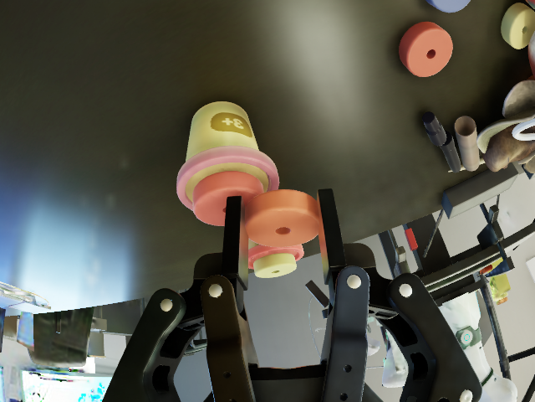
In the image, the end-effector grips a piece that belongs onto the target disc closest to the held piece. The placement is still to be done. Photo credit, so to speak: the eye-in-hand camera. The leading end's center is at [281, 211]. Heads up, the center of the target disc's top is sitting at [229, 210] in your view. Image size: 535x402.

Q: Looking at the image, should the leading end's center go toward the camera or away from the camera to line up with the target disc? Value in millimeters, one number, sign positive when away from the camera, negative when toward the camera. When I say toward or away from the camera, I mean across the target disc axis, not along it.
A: 0.7
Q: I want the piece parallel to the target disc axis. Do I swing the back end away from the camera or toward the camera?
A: away
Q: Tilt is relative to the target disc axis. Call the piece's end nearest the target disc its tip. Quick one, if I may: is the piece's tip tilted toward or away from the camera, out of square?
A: Away
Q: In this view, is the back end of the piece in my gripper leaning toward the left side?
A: Yes
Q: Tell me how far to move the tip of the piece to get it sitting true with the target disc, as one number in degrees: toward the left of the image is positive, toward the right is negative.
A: 9°
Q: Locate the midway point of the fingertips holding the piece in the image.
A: [281, 203]
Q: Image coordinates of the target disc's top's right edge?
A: [266, 204]
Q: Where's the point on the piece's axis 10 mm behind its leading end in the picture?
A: [282, 229]
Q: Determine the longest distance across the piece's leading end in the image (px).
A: 76 px
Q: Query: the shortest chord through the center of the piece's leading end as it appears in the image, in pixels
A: 42 px
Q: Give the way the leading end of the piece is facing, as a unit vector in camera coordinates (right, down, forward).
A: [-0.01, -0.82, 0.58]
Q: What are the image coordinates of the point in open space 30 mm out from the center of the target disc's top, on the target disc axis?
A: [236, 267]
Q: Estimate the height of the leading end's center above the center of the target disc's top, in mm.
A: 6.0 mm
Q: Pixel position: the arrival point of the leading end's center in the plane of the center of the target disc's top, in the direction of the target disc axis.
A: [279, 201]
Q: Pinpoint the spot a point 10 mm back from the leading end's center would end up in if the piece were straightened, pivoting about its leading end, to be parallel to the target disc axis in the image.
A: [286, 229]
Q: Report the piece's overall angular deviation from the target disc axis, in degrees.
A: 10 deg
